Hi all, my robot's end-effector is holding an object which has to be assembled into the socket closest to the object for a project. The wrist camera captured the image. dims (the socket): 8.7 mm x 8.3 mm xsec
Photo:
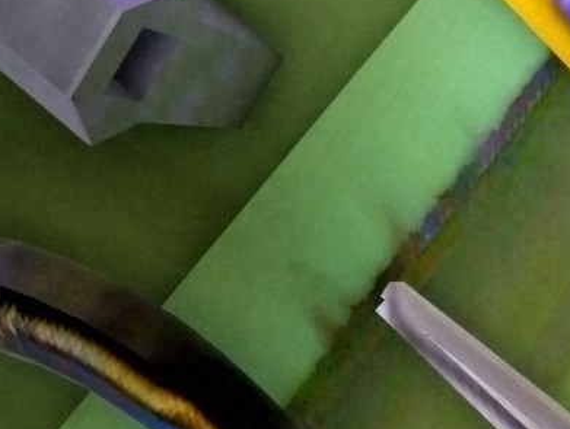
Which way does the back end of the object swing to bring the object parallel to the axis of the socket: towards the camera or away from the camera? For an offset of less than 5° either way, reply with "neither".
neither
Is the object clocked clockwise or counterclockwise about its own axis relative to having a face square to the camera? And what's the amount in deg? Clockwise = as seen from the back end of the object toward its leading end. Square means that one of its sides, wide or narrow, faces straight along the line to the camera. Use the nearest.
11° counterclockwise
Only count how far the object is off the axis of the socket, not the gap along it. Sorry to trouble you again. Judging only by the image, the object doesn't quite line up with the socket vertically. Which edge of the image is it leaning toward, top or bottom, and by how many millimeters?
Bottom, 1.7 mm
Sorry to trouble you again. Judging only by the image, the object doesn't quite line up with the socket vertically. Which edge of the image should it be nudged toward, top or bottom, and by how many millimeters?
Top, 1.7 mm
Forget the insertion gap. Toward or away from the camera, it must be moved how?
Toward the camera
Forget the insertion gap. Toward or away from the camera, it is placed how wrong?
Too far away from the camera
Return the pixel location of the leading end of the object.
(387,294)
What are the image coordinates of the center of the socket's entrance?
(141,65)
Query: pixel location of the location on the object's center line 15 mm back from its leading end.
(485,377)
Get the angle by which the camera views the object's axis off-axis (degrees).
77
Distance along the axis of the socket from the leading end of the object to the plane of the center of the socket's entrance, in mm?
34.4 mm
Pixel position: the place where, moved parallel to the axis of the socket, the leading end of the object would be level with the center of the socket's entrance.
(162,103)
